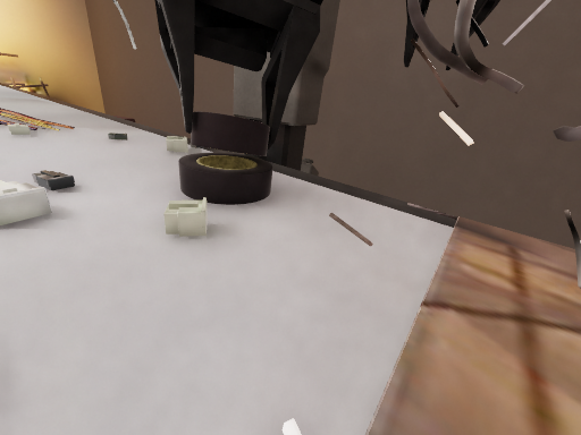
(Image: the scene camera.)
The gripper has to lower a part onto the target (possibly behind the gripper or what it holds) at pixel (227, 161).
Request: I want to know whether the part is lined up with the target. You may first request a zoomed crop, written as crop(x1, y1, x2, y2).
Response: crop(140, 40, 350, 250)
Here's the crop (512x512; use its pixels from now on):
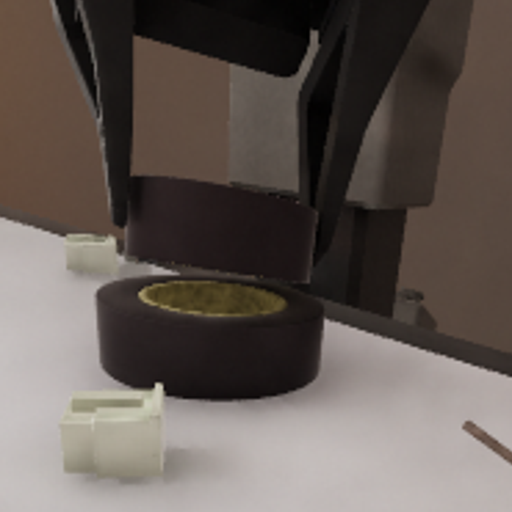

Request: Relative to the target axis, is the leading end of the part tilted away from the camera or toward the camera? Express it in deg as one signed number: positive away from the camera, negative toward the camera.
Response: -10

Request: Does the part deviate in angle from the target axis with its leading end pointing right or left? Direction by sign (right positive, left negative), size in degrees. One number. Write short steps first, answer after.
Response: Leading end at (220, 270)
10 mm back along its center line: (223, 232)
If it were straight, that would be at (220, 232)
The difference has a component of 3.0 px right
At about 3.92 px/mm, that's 3.0 / 3.92 = 0.8 mm
Its top leans asin(0.8 / 10) = 5° that way, so its leading end points left
=> -5

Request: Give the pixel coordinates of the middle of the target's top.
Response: (215, 296)

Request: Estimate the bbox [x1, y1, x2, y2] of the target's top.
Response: [94, 273, 325, 327]

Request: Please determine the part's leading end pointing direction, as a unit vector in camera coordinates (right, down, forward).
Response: [-0.15, 0.96, 0.23]

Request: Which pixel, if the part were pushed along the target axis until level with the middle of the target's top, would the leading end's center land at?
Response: (219, 299)

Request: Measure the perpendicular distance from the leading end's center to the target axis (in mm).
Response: 3.3
